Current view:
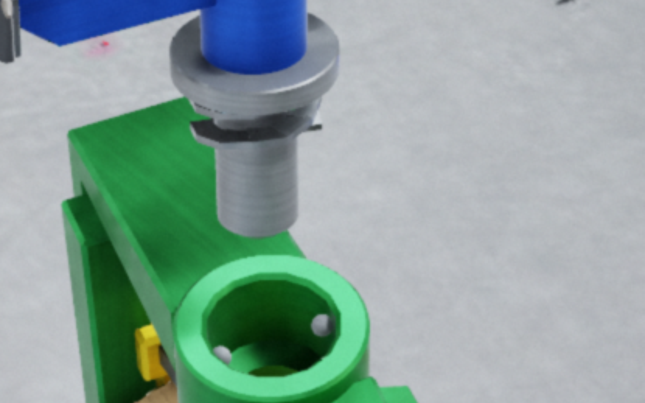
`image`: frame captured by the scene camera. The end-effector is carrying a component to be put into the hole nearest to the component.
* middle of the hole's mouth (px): (271, 324)
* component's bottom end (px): (258, 221)
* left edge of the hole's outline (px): (204, 327)
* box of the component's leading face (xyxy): [217, 198, 298, 245]
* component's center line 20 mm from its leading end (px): (255, 108)
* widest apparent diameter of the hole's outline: 132 px
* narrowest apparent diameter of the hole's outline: 99 px
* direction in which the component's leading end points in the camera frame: [0.04, 0.79, 0.62]
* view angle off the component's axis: 54 degrees
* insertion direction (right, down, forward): [0.06, 0.66, 0.75]
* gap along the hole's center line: 18.0 mm
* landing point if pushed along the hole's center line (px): (261, 302)
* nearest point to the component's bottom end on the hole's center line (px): (268, 243)
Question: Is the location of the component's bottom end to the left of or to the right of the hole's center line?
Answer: left
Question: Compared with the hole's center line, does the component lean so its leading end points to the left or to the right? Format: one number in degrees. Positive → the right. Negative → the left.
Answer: -1
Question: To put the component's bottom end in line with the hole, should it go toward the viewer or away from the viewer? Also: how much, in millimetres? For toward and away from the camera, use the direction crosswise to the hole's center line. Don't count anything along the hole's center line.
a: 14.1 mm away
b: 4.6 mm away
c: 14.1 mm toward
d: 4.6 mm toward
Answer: d
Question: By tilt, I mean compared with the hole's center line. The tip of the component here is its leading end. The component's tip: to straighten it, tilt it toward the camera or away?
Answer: Away, by 11°.
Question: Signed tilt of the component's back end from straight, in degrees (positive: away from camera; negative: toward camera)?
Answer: +11°
